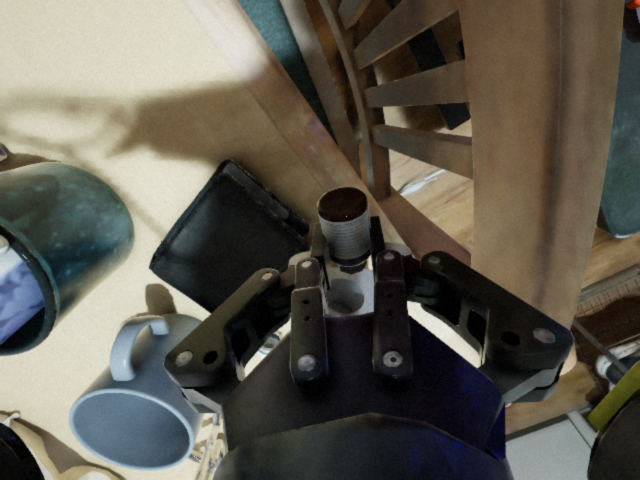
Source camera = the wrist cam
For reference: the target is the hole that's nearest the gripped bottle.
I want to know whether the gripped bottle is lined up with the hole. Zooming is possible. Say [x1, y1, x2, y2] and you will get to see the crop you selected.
[280, 160, 470, 350]
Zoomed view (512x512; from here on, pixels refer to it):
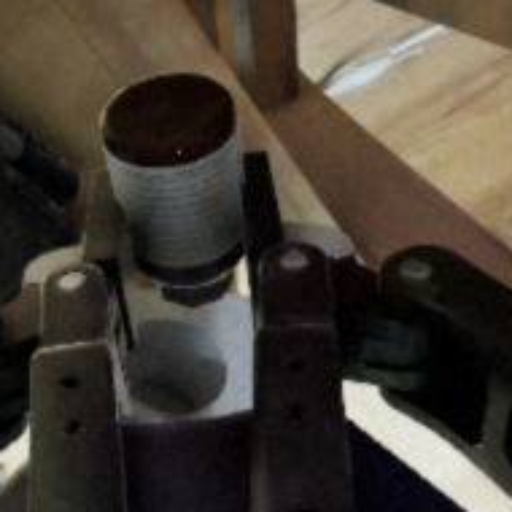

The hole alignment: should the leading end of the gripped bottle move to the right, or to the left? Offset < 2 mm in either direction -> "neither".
neither

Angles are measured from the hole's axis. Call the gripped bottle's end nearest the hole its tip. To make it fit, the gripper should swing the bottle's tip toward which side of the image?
Left

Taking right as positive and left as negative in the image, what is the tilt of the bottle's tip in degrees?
17°
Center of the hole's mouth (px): [170, 364]
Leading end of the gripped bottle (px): [194, 278]
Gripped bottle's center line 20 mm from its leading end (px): [183, 212]
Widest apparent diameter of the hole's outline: 116 px
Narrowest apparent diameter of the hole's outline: 93 px
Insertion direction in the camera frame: [-0.12, 0.70, 0.70]
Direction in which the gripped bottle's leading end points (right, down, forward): [0.18, 0.73, 0.66]
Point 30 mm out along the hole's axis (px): [192, 287]
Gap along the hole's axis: 33 mm
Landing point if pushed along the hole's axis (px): [170, 362]
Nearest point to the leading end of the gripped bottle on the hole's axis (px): [194, 279]
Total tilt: 17°
